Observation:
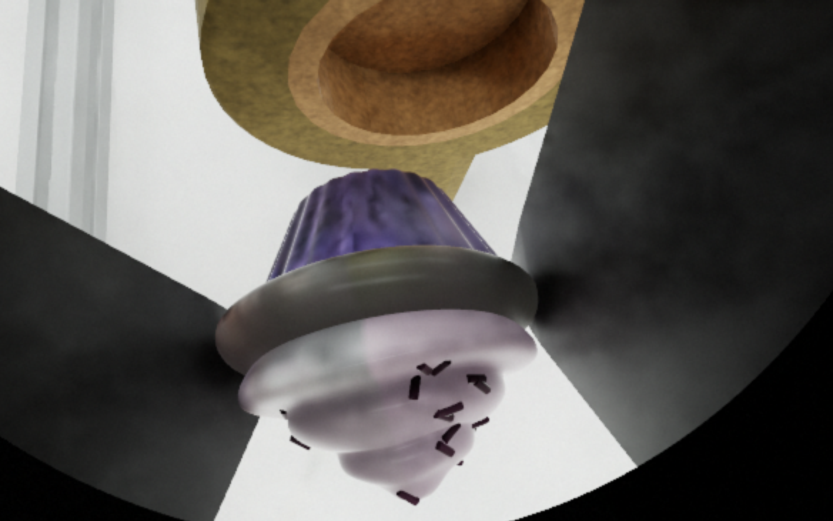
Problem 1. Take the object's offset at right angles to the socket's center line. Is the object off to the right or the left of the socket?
It's off to the left.
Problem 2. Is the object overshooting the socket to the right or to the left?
left
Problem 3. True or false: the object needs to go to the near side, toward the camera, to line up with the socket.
True
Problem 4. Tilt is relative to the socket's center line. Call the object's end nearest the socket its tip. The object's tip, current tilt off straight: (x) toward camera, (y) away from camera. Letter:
y
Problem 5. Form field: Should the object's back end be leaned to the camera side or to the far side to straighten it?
The back end should be leaned 11° to the far side.
